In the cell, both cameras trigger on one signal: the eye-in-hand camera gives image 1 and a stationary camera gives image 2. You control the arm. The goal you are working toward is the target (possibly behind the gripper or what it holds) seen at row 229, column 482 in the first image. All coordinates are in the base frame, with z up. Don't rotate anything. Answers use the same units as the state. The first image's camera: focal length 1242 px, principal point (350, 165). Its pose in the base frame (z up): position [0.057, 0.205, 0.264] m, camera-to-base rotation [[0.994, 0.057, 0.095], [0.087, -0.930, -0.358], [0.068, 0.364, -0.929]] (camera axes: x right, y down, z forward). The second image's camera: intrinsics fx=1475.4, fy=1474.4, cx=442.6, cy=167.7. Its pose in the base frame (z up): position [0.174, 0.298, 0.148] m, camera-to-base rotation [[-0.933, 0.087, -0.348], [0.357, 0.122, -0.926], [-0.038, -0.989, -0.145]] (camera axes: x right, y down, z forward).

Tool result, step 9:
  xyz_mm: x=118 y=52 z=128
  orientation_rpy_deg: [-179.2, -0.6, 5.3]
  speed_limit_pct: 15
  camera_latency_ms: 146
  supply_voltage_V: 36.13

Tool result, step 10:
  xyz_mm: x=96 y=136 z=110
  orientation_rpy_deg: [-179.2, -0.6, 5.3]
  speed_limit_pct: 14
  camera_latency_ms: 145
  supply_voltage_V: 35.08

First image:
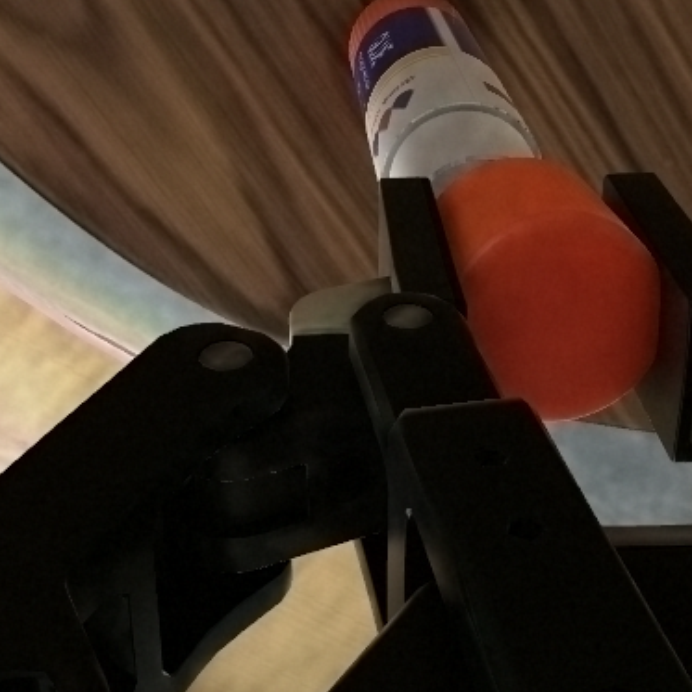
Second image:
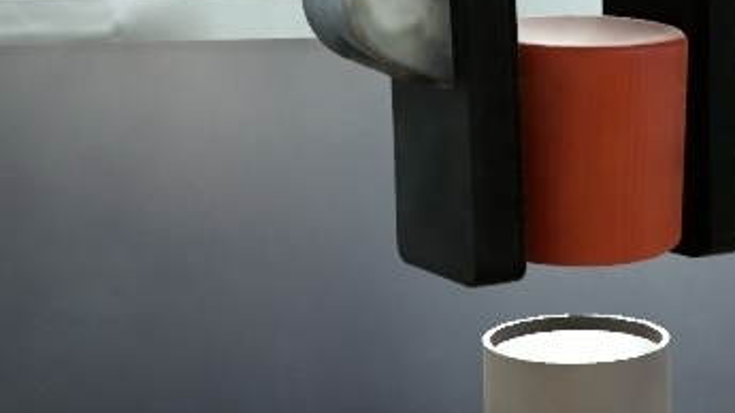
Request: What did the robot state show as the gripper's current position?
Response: x=96 y=136 z=110
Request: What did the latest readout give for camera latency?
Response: 145 ms
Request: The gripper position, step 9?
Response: x=118 y=52 z=128
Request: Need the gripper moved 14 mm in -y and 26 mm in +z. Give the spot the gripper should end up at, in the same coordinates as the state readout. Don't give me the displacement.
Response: x=96 y=122 z=136
